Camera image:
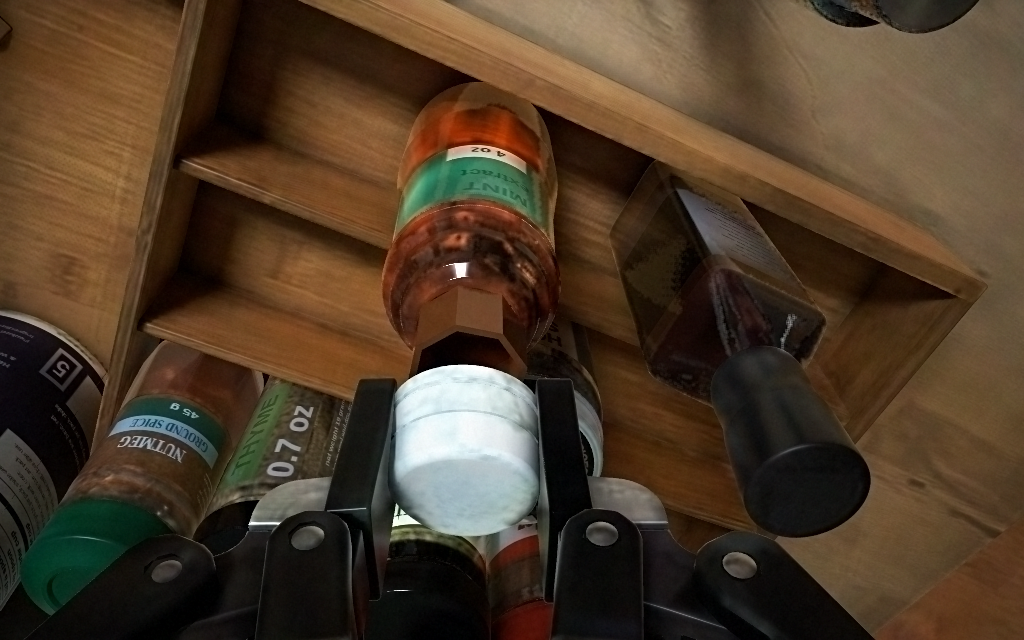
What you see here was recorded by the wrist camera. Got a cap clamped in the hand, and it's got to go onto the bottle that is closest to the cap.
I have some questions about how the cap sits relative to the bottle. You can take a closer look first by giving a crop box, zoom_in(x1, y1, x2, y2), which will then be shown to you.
zoom_in(370, 310, 640, 580)
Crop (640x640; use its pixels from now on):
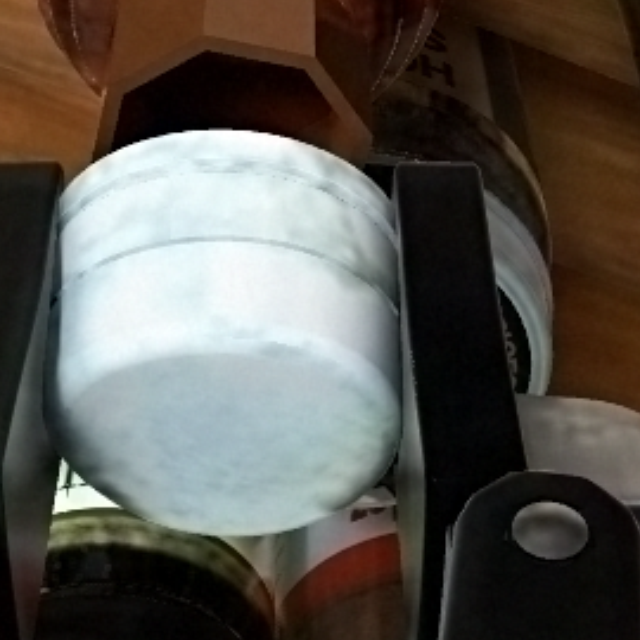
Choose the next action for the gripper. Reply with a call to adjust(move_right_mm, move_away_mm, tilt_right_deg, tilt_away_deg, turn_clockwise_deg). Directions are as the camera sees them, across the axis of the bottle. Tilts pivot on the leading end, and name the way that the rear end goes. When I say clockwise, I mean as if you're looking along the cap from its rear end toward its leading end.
adjust(-0.2, -4.0, -1, -13, 0)
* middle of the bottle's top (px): [229, 157]
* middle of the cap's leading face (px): [228, 244]
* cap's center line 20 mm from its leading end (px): [221, 451]
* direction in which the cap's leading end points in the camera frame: [-0.02, -0.69, 0.73]
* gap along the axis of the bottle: 7 mm
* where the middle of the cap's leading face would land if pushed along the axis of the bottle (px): [230, 195]
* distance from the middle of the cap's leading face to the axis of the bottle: 4 mm
